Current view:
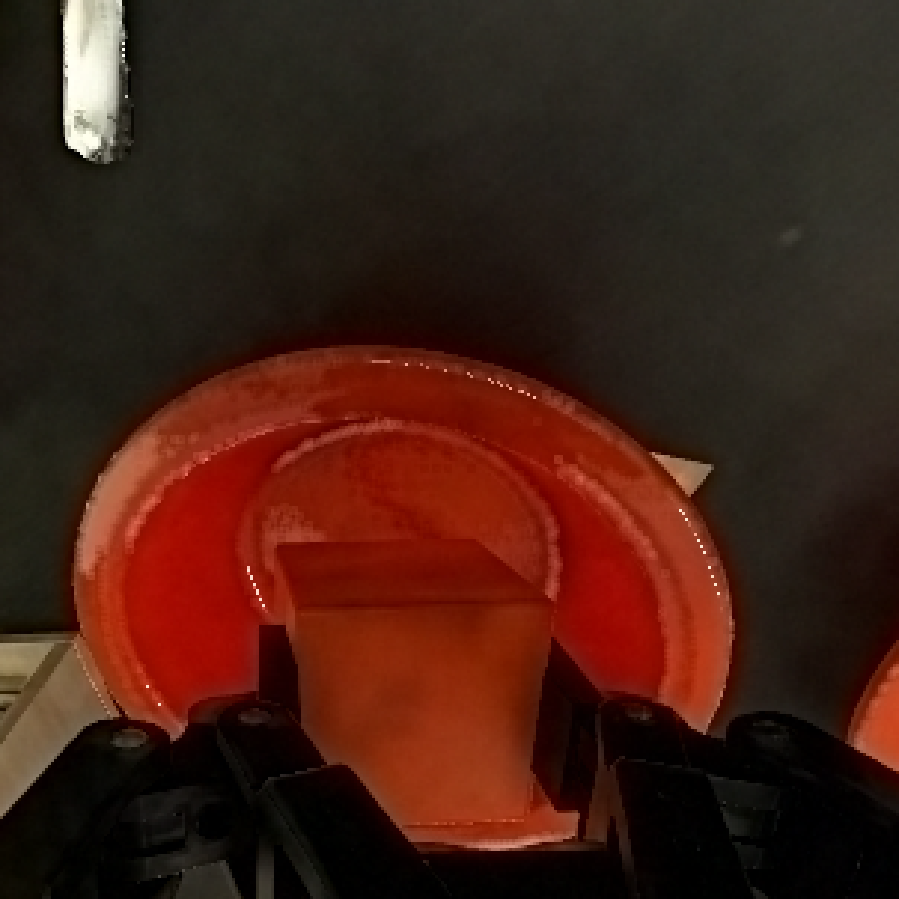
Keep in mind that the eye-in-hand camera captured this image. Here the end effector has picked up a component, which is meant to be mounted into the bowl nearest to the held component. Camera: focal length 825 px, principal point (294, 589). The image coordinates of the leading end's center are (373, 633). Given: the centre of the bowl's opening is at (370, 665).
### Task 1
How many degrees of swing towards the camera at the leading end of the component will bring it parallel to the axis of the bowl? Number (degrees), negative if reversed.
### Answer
18
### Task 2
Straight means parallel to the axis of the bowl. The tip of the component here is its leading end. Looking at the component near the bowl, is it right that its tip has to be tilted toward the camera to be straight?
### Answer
Yes
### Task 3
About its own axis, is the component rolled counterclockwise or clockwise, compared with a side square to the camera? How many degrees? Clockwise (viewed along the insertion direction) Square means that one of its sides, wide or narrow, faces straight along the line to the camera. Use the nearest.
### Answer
18 degrees clockwise
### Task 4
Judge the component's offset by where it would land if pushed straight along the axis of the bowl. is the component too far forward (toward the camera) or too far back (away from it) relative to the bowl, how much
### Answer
too far forward, 28 mm
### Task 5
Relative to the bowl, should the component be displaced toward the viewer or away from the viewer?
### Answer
Away from the viewer
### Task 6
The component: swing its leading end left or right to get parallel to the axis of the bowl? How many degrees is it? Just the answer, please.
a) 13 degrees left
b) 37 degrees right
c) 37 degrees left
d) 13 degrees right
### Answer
d
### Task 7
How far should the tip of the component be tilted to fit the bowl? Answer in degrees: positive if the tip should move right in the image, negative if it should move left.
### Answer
+13°
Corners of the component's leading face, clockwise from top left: (274, 539), (477, 535), (462, 717), (276, 723)
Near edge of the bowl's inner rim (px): (427, 419)
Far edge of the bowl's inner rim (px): (333, 825)
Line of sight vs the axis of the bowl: 43 degrees
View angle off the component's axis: 26 degrees
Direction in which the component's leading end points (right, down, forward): [-0.05, -0.37, 0.93]
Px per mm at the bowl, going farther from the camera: 2.6
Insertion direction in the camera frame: [0.22, -0.60, 0.77]
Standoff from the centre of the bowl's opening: 19 mm
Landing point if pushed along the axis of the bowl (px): (384, 585)
